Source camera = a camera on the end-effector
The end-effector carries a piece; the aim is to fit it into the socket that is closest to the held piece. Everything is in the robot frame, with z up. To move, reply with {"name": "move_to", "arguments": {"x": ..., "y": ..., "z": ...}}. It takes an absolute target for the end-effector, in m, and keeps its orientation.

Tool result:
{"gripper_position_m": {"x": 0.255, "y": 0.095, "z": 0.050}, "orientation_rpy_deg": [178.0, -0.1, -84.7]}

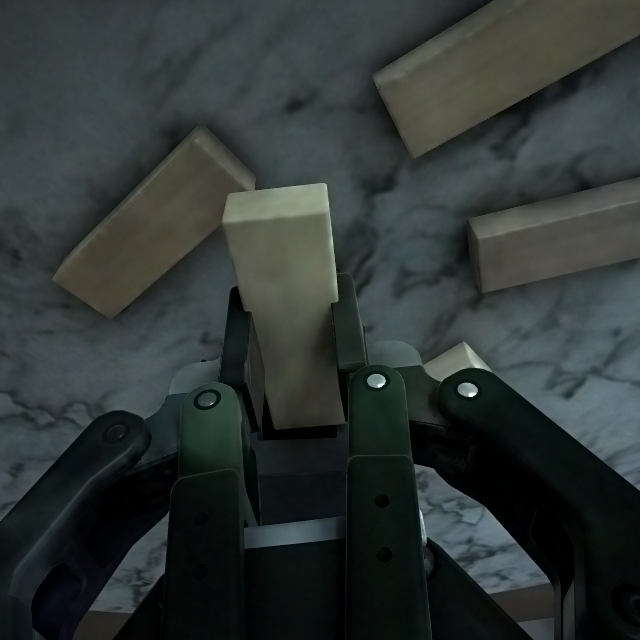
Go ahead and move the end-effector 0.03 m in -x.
{"name": "move_to", "arguments": {"x": 0.225, "y": 0.095, "z": 0.050}}
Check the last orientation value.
[178.0, -0.1, -84.7]
